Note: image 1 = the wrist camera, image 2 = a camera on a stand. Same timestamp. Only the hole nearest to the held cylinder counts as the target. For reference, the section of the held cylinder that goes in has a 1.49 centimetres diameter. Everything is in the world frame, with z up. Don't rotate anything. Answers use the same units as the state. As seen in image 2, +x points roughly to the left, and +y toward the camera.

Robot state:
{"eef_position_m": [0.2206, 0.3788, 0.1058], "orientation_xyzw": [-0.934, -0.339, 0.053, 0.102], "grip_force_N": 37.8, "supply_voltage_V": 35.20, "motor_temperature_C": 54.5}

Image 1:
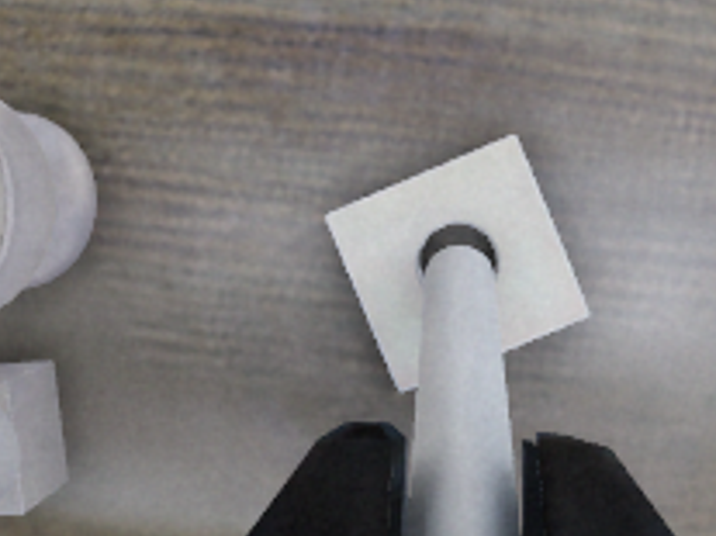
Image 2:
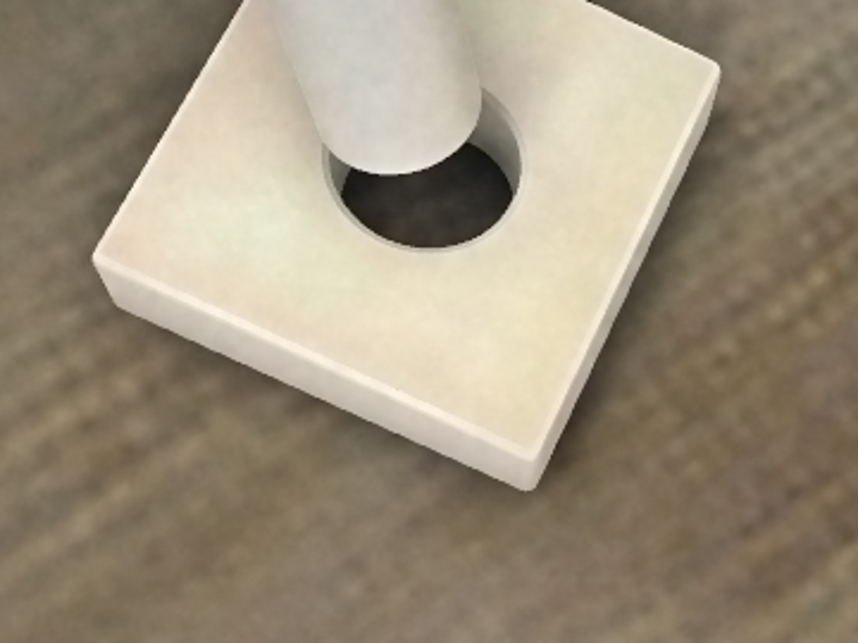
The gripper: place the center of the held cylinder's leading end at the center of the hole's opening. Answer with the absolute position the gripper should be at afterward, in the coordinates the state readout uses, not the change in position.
[0.2185, 0.3808, 0.1009]
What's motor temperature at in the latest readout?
54.5 C
